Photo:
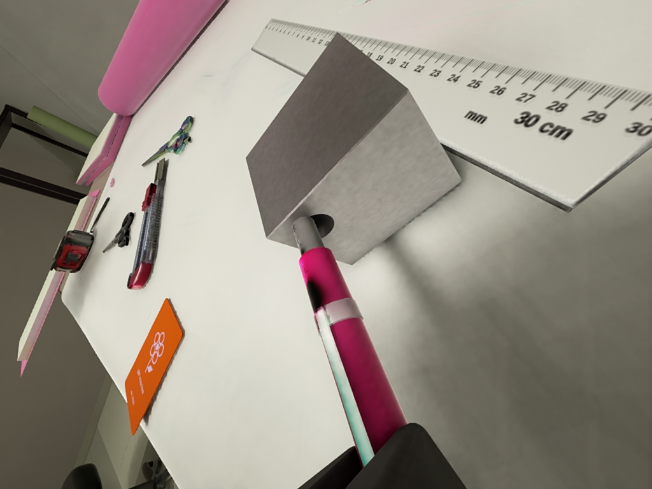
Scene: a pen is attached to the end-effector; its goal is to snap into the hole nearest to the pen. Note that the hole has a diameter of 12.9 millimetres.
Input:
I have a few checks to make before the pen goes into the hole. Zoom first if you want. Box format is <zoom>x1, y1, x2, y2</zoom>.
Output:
<zoom>230, 170, 370, 310</zoom>
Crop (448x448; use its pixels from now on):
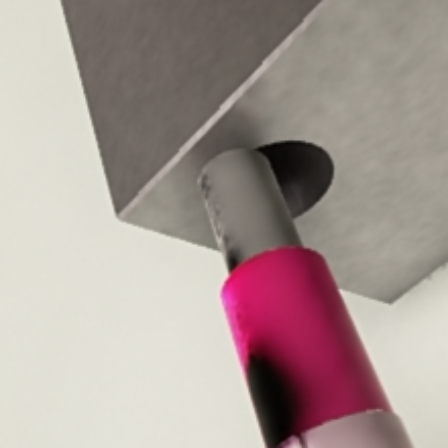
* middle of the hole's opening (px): (273, 187)
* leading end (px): (232, 171)
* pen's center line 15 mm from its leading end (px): (280, 297)
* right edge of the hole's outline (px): (333, 163)
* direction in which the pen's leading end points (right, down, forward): [-0.32, -0.75, 0.58]
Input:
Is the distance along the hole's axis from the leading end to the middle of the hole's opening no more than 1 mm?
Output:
yes
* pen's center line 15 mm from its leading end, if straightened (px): (282, 300)
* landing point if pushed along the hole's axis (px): (232, 170)
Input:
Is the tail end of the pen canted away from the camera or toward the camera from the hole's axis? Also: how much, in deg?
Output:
toward, 2°
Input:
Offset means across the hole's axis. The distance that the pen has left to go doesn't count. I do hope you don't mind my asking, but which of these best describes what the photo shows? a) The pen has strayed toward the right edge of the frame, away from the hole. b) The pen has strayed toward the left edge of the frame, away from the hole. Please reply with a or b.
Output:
b
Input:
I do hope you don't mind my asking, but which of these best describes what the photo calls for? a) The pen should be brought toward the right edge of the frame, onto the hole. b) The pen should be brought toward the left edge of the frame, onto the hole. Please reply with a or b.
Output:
a
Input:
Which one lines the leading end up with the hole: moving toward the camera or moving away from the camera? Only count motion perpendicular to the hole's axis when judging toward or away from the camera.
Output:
away
